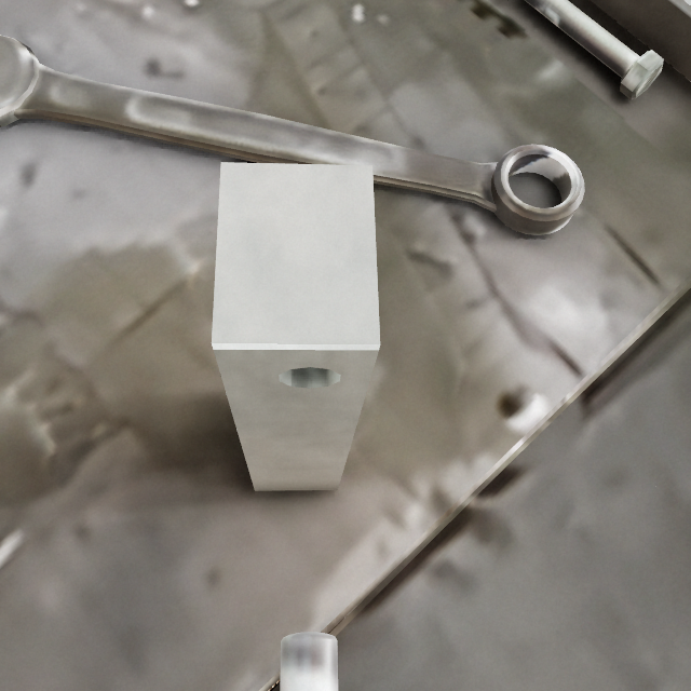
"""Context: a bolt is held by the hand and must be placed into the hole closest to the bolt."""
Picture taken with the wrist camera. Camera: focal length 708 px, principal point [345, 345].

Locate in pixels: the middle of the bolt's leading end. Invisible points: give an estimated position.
[308, 632]

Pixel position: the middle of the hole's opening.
[309, 378]

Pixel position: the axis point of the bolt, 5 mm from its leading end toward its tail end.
[308, 681]

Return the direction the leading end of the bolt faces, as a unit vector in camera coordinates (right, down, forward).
[-0.02, -0.90, 0.44]

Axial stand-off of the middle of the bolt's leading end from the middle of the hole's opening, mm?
27.6 mm

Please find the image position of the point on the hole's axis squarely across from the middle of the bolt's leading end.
[310, 632]

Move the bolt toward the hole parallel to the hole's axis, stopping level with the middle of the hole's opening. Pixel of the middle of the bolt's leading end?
[308, 395]

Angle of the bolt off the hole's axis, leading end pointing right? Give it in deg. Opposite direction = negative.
0

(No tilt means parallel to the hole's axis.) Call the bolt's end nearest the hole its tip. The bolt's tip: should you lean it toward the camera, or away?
toward

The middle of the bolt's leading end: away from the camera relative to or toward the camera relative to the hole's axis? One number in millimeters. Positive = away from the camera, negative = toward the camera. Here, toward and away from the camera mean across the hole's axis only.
6.6

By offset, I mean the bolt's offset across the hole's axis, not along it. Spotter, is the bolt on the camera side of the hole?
No
